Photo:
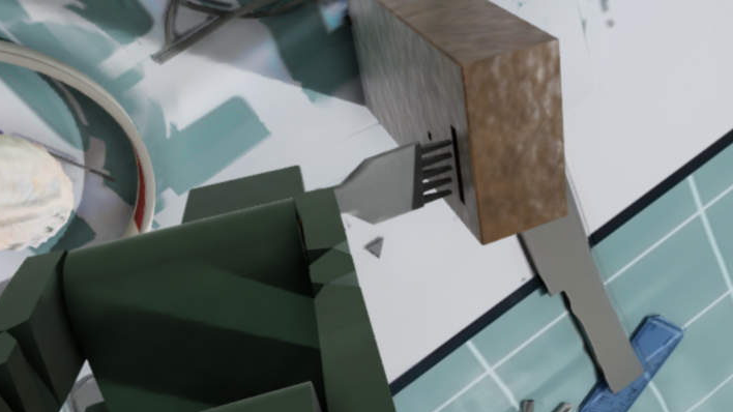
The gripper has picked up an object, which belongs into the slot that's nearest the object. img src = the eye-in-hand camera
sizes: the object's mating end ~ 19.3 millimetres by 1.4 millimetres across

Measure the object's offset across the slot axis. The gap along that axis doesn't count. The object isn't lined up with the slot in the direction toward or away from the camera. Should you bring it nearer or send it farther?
Nearer
